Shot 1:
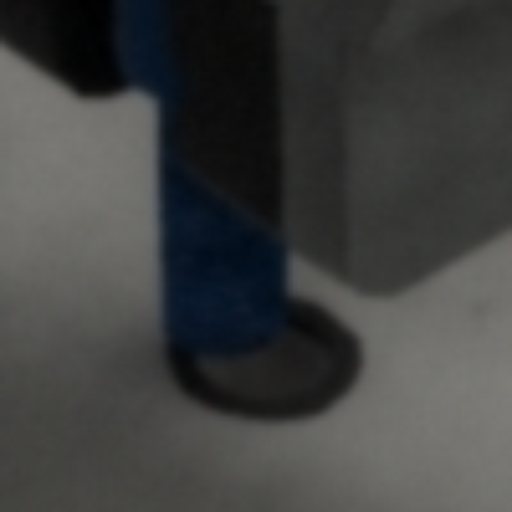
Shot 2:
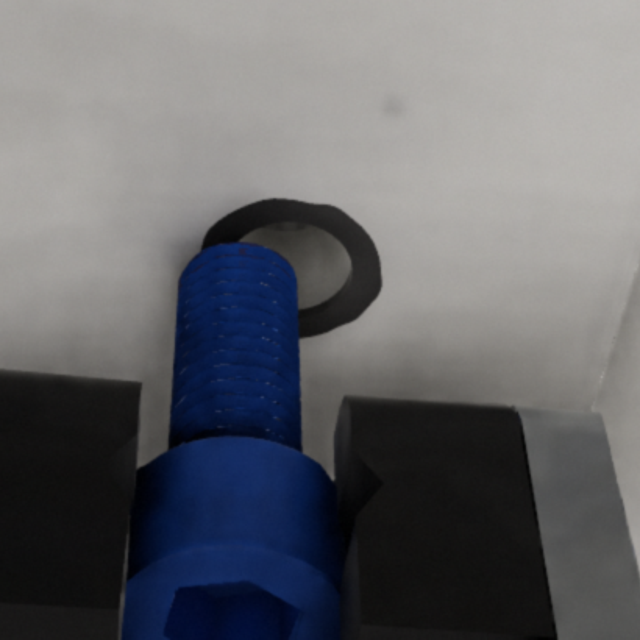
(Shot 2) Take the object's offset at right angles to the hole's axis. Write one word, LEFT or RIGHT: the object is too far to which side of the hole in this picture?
LEFT
